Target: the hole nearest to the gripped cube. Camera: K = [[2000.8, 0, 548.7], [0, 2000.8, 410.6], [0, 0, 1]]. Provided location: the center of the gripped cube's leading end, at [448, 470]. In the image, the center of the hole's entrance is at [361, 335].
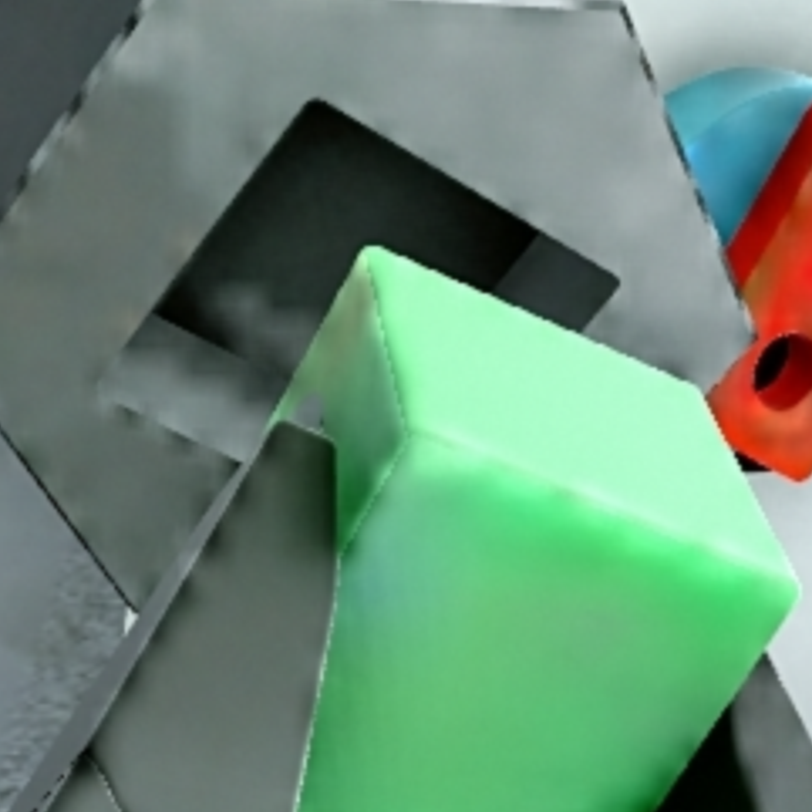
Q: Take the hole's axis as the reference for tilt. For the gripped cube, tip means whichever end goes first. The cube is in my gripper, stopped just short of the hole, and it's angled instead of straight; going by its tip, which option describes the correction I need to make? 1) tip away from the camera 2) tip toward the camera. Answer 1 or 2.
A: 2

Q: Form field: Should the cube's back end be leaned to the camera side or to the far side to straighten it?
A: The back end should be leaned 7° to the far side.

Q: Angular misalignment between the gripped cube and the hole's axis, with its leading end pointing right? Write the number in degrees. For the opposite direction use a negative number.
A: 0
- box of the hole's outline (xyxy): [90, 92, 625, 540]
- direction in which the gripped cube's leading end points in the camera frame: [-0.17, -0.46, 0.87]

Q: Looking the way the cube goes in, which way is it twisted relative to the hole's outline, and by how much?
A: Counterclockwise, 8°
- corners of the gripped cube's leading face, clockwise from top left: [365, 236], [703, 386], [522, 674], [193, 555]
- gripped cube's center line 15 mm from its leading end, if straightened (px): [485, 606]
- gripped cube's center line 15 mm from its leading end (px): [478, 583]
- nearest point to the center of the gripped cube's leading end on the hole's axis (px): [390, 461]
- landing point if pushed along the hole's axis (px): [415, 344]
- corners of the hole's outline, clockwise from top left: [311, 92], [625, 281], [404, 540], [90, 390]

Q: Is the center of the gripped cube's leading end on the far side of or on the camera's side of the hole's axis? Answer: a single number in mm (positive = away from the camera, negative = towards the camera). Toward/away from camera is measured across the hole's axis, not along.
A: 2.0

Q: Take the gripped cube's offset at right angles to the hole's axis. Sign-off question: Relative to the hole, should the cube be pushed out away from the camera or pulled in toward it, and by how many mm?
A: In toward the camera, 2.0 mm

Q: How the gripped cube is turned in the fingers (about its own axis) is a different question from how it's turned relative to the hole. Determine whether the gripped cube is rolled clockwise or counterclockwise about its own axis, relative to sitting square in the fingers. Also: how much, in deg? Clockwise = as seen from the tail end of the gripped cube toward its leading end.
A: 1 degree counterclockwise
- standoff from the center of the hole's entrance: 16.6 mm
